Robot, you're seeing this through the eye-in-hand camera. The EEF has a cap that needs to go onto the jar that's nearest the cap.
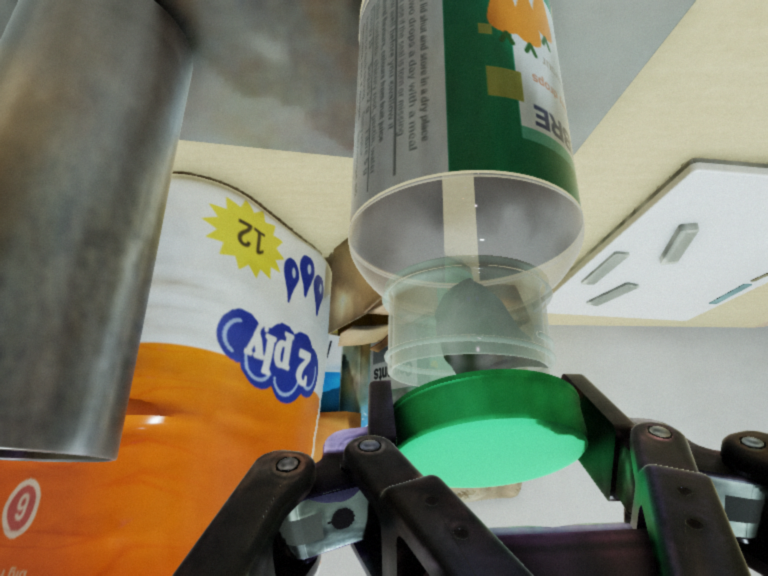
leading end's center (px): (481, 415)
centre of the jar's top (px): (468, 374)
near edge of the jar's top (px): (466, 353)
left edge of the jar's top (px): (388, 375)
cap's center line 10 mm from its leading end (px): (486, 446)
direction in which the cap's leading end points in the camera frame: [-0.04, -0.78, 0.62]
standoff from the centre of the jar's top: 12.5 mm
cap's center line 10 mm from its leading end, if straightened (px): (483, 448)
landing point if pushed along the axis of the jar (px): (479, 376)

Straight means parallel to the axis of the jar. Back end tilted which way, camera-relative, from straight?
Toward the camera.

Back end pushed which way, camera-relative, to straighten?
Away from the camera.

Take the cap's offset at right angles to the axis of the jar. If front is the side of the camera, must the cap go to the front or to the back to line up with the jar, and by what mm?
To the front, 2.9 mm.

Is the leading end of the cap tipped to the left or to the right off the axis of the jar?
left

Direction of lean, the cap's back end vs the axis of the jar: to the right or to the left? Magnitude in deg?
right, 5.9 deg
